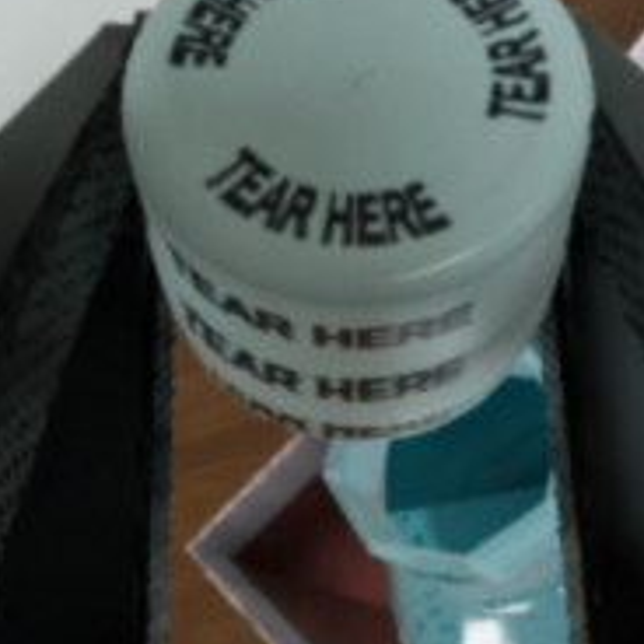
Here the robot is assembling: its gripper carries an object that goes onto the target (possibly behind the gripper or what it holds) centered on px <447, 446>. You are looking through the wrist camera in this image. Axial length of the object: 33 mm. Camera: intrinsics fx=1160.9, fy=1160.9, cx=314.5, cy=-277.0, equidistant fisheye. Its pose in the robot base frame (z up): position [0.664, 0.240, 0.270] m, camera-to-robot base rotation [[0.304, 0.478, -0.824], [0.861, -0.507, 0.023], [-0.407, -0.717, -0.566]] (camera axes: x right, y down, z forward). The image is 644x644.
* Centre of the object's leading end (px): (360, 274)
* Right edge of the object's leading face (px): (541, 263)
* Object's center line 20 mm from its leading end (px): (358, 167)
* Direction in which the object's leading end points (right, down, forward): [0.04, 0.77, 0.63]
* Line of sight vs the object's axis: 23 degrees
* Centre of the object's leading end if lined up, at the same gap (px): (359, 382)

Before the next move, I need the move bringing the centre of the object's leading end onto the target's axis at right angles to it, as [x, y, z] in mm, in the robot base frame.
[9.6, -3.7, 0.0]

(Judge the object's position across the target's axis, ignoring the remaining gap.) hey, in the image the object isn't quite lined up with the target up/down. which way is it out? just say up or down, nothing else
up

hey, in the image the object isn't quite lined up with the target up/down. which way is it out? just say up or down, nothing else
up

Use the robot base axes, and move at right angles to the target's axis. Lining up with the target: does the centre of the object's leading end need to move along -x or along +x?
+x

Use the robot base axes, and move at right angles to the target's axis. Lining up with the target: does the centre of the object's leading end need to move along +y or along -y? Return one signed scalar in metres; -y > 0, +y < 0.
0.0037

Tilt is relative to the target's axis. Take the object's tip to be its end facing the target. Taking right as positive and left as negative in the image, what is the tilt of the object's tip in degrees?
-22°

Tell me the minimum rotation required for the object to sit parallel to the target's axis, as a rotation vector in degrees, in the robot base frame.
[20, -8, 0]
